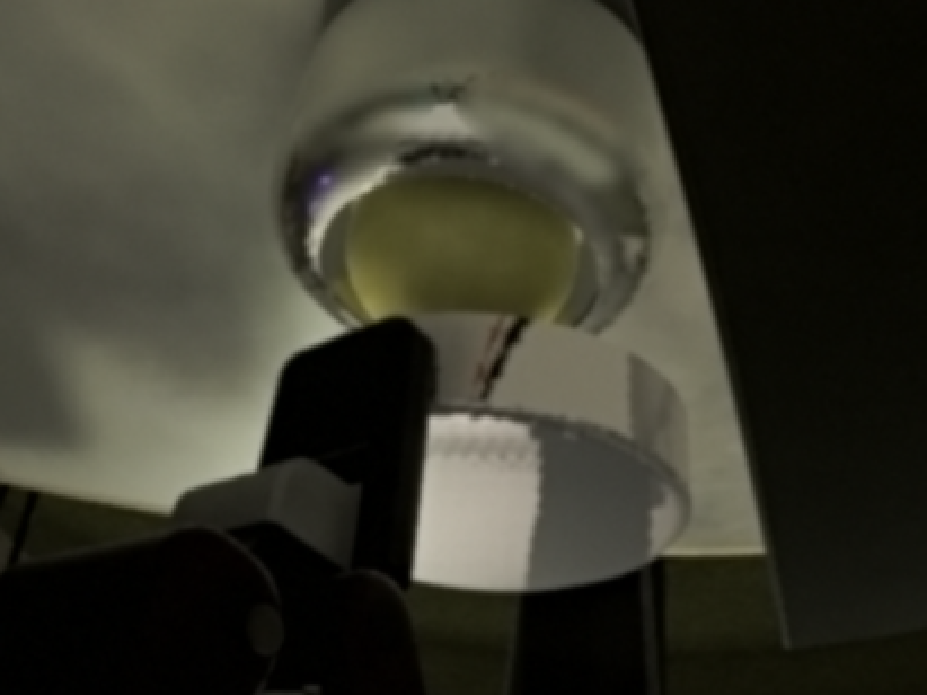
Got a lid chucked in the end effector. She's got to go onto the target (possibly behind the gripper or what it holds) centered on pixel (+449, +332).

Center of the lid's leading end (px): (484, 433)
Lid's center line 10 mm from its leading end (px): (478, 489)
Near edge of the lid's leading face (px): (505, 314)
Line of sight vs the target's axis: 54°
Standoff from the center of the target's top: 0.0191 m
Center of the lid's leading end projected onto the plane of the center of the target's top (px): (495, 337)
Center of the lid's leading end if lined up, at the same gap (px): (435, 427)

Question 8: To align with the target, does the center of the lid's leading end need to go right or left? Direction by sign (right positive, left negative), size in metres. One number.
-0.0078

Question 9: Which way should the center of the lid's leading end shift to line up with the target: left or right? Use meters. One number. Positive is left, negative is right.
0.0078

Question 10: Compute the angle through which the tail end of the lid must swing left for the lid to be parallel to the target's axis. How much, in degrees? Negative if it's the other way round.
0
